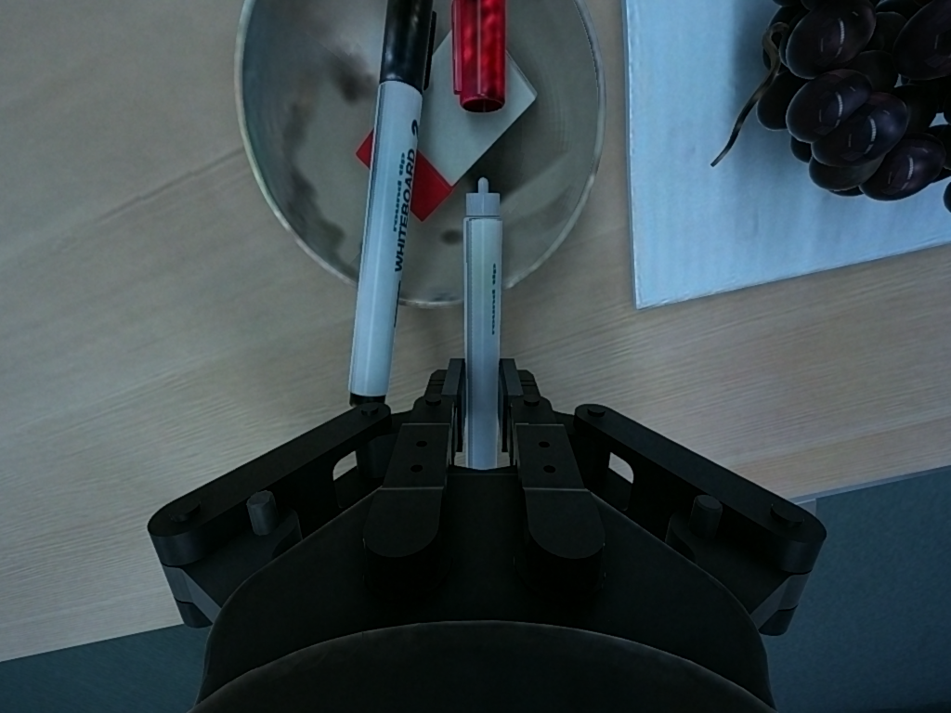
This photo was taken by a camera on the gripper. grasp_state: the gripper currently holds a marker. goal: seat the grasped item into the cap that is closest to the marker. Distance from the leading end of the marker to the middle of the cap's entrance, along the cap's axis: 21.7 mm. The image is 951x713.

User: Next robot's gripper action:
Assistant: Swing the marker's rear end 4.0° nearer to the camera, pivoting on its leading end. Move the marker 0.22 cm further from the camera. Then slide it straight in.
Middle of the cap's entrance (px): (482, 106)
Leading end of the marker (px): (483, 177)
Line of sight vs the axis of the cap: 73.5°
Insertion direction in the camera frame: [-0.01, -0.96, -0.28]
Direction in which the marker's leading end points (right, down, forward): [0.00, -0.94, -0.35]
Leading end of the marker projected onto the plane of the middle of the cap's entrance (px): (482, 104)
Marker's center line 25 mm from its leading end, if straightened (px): (483, 254)
